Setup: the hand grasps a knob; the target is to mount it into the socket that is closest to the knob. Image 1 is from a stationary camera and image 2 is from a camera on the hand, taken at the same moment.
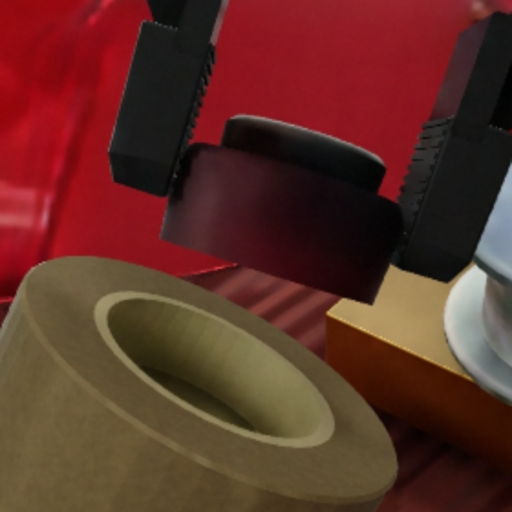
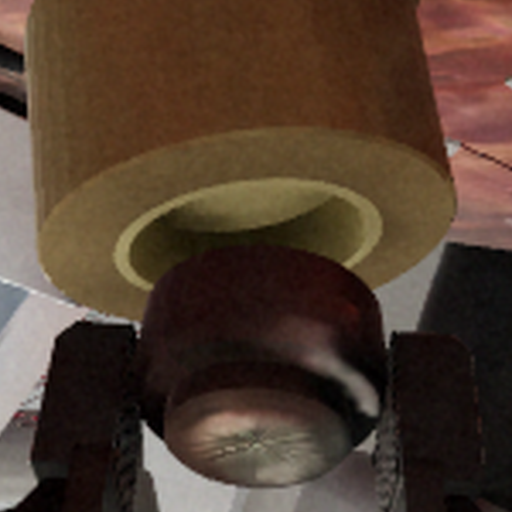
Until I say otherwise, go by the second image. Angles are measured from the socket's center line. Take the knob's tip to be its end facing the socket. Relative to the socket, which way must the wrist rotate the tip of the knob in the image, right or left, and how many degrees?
Left, 9 degrees
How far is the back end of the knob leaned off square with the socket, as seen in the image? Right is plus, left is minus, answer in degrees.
-9°
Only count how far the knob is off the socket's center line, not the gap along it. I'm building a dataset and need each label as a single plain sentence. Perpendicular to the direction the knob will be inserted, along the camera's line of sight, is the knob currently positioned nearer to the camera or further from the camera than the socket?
It is positioned nearer to the camera.
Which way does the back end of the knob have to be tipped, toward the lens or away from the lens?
Away from the lens
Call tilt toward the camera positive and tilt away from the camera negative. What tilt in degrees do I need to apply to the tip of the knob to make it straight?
+16°
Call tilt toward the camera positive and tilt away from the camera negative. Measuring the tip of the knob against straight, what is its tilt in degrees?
-16°
